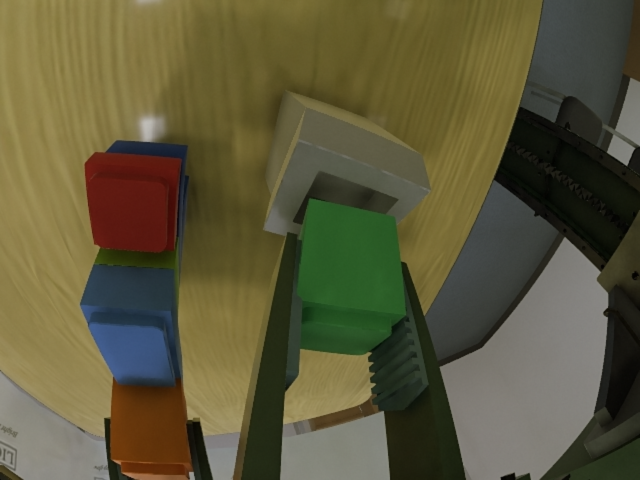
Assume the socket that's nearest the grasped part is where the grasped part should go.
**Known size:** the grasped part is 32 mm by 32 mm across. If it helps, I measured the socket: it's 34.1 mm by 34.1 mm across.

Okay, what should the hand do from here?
Swing the grasped part's tail end 4° away from the camera, pivoting on its leading end. Turn it 9° clockwise, as seen from its tail end. Then push it straight in.
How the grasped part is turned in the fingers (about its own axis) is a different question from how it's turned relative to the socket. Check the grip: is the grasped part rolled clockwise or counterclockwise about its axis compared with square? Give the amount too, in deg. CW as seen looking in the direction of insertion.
6° counterclockwise
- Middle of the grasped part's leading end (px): [341, 234]
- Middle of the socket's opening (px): [342, 211]
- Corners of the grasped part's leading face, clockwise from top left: [309, 197], [395, 216], [366, 263], [295, 250]
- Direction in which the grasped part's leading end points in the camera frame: [0.07, -0.78, 0.62]
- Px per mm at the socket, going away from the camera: 1.5
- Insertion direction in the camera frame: [0.08, -0.83, 0.56]
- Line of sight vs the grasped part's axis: 50°
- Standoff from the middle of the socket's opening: 12.2 mm
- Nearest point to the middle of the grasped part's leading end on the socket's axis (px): [341, 234]
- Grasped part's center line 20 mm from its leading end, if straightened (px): [339, 280]
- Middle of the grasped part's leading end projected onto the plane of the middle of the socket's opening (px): [342, 211]
